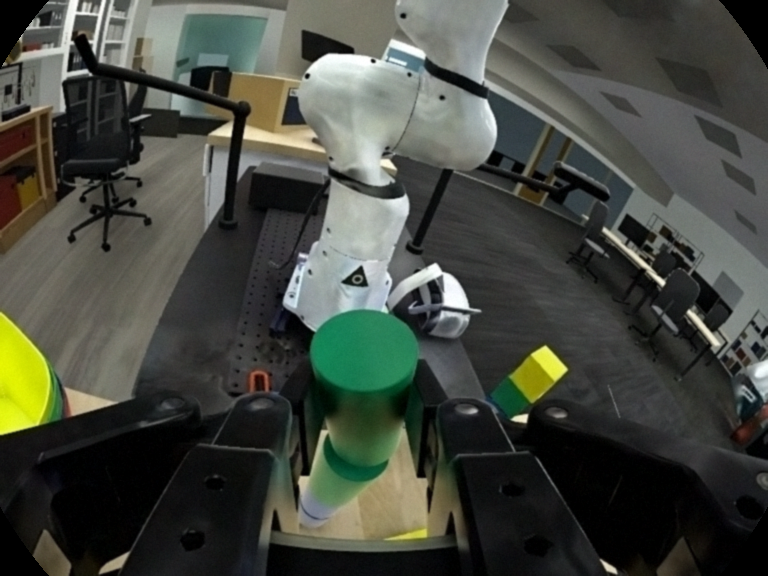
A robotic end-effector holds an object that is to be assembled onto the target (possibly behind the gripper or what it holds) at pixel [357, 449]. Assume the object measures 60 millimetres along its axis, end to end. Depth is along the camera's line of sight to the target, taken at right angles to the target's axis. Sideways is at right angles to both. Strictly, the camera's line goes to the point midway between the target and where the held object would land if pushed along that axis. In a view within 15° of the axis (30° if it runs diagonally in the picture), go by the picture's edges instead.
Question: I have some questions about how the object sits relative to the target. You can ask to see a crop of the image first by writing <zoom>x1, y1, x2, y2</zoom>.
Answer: <zoom>240, 290, 500, 550</zoom>
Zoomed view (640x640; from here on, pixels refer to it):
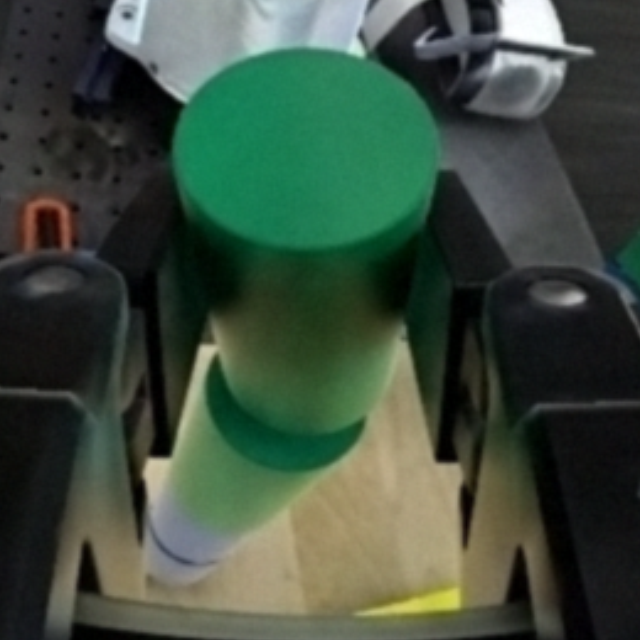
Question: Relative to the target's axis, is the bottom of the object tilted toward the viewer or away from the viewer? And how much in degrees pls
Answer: away, 9°
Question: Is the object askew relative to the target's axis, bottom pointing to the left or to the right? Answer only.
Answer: right
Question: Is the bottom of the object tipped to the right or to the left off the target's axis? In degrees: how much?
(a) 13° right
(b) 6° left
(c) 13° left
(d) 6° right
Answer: a
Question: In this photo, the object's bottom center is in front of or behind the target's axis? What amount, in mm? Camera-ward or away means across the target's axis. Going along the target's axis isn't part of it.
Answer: behind, 5 mm
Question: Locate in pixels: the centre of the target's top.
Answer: (289, 393)
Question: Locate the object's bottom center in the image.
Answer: (308, 356)
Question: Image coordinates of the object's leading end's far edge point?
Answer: (347, 293)
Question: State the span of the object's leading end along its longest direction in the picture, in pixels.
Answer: 171 px
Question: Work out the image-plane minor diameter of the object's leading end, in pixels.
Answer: 150 px
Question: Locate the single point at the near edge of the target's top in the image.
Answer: (244, 456)
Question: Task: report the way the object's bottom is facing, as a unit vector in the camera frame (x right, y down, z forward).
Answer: [-0.04, 0.78, 0.62]
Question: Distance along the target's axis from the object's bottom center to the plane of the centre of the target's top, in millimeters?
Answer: 6 mm
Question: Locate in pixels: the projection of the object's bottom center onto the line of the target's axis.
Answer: (298, 380)
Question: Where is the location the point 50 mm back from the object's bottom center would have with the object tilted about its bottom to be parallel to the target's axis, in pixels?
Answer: (416, 188)
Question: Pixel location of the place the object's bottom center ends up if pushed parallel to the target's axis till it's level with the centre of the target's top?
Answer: (298, 370)
